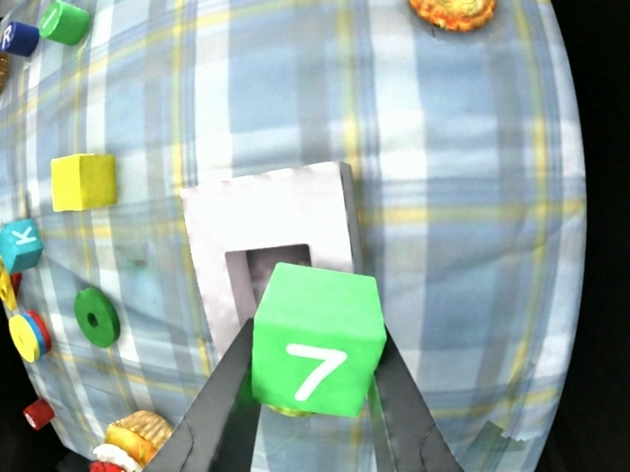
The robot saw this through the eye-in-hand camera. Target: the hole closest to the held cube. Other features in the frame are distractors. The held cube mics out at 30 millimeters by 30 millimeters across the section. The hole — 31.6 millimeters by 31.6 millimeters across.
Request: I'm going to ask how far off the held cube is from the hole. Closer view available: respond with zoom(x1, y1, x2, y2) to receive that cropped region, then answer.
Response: zoom(170, 122, 520, 472)
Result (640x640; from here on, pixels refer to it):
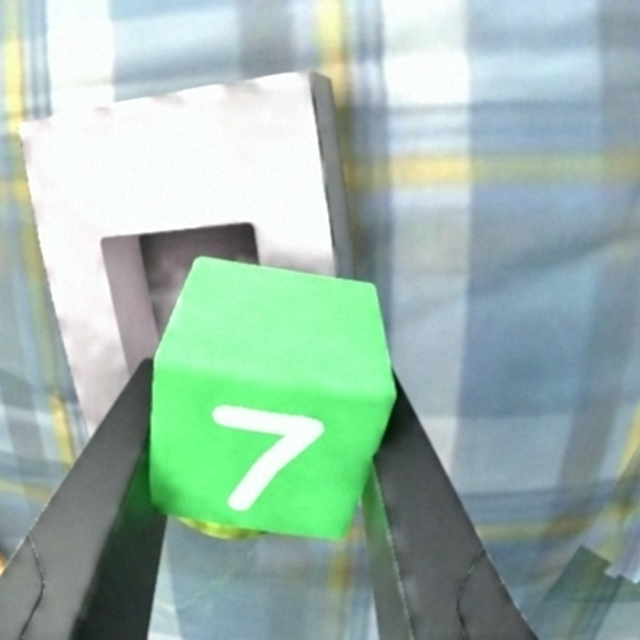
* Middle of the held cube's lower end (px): [273, 344]
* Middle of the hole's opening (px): [186, 309]
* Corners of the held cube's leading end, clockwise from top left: [196, 254], [376, 282], [339, 419], [183, 395]
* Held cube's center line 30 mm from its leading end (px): [259, 464]
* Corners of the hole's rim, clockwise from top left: [98, 237], [253, 220], [277, 379], [130, 382]
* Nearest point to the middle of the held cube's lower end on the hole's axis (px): [172, 324]
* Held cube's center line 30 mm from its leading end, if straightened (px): [231, 433]
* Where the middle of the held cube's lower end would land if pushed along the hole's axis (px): [281, 326]

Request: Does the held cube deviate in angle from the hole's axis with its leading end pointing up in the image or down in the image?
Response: Up

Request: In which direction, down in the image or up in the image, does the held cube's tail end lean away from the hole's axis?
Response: Down

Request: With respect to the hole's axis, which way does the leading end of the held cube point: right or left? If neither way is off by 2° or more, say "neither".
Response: Left

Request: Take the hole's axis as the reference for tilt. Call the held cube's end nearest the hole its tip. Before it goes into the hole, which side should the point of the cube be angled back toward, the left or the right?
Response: It should be angled back toward the right.

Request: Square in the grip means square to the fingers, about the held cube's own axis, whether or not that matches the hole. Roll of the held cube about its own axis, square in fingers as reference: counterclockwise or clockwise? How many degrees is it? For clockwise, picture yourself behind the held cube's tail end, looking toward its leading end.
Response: Clockwise, 10.3°

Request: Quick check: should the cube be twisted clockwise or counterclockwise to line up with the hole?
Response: counterclockwise

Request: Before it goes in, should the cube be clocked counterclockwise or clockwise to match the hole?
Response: counterclockwise

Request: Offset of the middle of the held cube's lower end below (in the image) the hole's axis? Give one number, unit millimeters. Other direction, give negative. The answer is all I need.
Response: +2.2

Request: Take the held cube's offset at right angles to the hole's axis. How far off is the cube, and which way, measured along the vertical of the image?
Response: 2.2 mm toward the bottom

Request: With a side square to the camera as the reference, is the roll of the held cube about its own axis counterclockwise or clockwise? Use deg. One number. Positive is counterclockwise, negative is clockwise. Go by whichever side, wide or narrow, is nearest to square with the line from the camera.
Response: -3.3
